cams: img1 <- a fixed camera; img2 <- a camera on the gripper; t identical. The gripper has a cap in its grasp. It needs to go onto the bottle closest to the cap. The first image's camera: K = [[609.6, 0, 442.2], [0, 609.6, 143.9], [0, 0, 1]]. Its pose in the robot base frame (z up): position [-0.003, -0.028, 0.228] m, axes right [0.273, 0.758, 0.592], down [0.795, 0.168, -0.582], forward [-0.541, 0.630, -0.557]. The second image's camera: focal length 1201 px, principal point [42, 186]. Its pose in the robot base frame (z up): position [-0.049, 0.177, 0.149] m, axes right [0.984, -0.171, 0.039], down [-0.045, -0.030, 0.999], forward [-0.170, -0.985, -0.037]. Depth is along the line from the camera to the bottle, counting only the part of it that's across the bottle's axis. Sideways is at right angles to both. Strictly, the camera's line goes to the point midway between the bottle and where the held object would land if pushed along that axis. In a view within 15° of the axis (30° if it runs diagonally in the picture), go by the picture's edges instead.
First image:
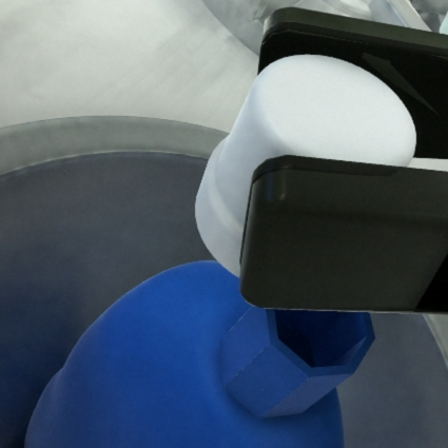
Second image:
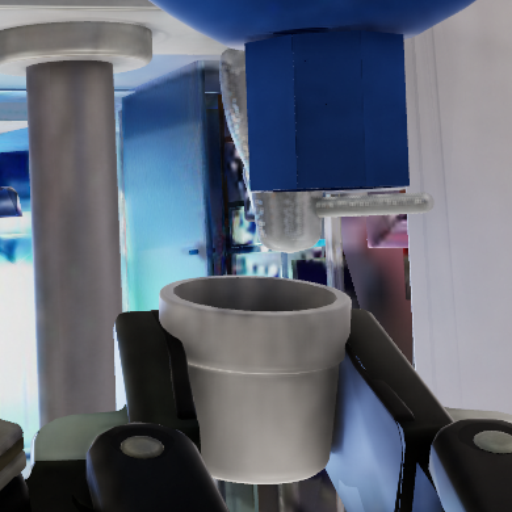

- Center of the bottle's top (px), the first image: [321, 317]
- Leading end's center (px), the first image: [286, 217]
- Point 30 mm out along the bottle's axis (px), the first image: [429, 222]
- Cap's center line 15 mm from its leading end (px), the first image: [320, 150]
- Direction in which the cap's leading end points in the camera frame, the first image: [-0.45, 0.66, 0.60]
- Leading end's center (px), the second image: [254, 293]
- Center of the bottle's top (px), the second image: [327, 190]
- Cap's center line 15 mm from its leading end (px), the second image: [250, 401]
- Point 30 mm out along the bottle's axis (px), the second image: [339, 433]
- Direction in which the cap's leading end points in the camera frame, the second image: [0.01, -0.99, -0.12]
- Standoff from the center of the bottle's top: 13 mm
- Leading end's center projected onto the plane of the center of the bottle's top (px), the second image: [249, 195]
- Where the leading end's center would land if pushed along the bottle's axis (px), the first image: [249, 260]
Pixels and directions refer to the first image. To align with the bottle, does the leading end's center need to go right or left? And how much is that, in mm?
15 mm right
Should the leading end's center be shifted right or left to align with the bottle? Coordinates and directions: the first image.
Right
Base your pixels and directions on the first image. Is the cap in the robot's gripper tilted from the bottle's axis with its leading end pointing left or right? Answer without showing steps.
Right
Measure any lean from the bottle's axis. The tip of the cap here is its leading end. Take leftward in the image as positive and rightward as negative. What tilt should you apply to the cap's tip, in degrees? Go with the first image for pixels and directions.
9°
